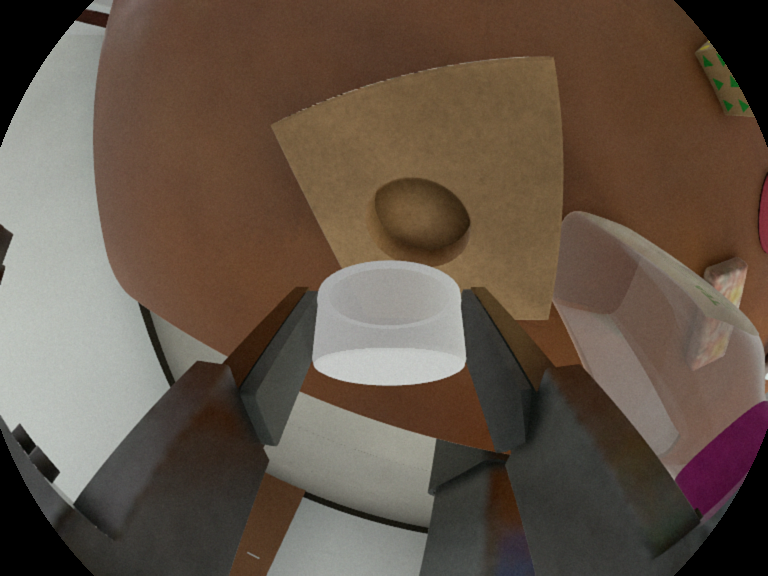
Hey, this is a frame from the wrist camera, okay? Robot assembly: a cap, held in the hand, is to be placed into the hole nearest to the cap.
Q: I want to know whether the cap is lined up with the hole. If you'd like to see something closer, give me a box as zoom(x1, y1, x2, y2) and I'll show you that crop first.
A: zoom(240, 70, 550, 380)
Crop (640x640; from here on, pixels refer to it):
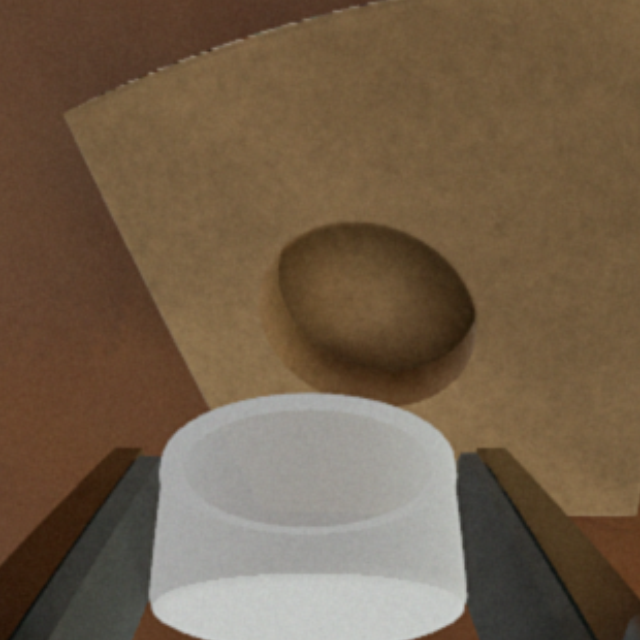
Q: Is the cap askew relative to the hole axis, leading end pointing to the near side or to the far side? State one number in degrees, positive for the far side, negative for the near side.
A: -9
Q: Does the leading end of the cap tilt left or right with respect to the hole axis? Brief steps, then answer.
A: Leading end at [307, 479]
20 mm back along its center line: [308, 622]
If it were straight, that would be at [262, 604]
The difference has a component of 50.2 px right
At about 8.25 px/mm, that's 50.2 / 8.25 = 6.1 mm
Its rear end leans asin(6.1 / 20) = 18° that way, so its leading end points left
So: Left
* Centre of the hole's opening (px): [364, 323]
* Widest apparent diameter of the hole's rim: 223 px
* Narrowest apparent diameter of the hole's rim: 179 px
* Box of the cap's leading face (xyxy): [161, 393, 454, 534]
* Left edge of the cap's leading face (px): [161, 467]
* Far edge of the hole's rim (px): [337, 399]
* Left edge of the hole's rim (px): [259, 288]
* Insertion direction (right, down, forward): [0.28, -0.71, 0.64]
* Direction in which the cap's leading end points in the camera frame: [0.01, -0.86, 0.50]
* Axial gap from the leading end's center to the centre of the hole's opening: 38.1 mm
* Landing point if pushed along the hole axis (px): [363, 324]
